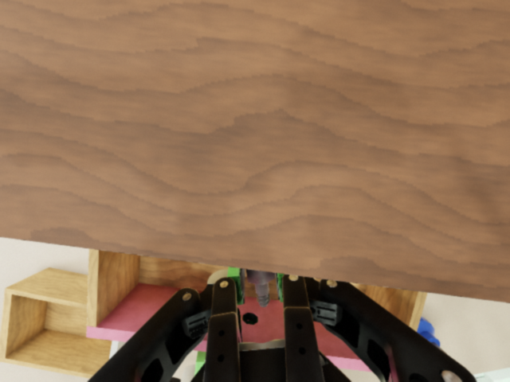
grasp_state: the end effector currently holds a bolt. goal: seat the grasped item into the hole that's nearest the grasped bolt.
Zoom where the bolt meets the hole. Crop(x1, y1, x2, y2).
crop(210, 250, 310, 350)
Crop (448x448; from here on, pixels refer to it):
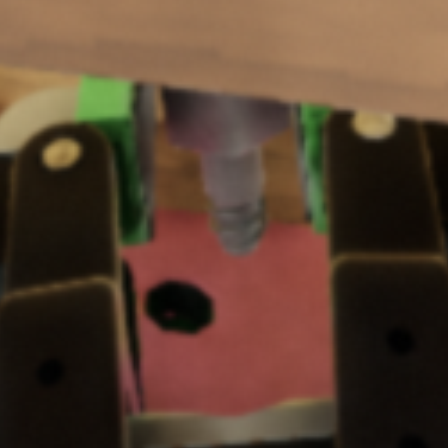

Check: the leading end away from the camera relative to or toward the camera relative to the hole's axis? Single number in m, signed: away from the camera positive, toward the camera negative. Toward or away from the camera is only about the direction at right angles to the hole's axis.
0.0042

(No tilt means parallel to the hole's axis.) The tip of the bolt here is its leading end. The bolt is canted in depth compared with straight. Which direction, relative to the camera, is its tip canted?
Away from the camera

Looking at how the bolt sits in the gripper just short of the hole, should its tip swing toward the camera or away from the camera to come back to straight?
Its tip should swing 3° toward the camera.

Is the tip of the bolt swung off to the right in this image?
Yes.

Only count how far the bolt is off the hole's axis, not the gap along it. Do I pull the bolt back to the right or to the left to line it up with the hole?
left

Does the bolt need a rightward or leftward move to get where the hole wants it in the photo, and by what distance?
Leftward, 8.5 mm
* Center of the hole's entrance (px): (179, 302)
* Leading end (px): (241, 246)
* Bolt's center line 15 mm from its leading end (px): (231, 164)
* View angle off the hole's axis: 51°
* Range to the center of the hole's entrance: 17.9 cm
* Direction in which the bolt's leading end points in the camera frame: [0.11, 0.98, 0.16]
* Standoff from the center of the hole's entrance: 0.0090 m
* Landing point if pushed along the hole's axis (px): (233, 294)
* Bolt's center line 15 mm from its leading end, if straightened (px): (254, 164)
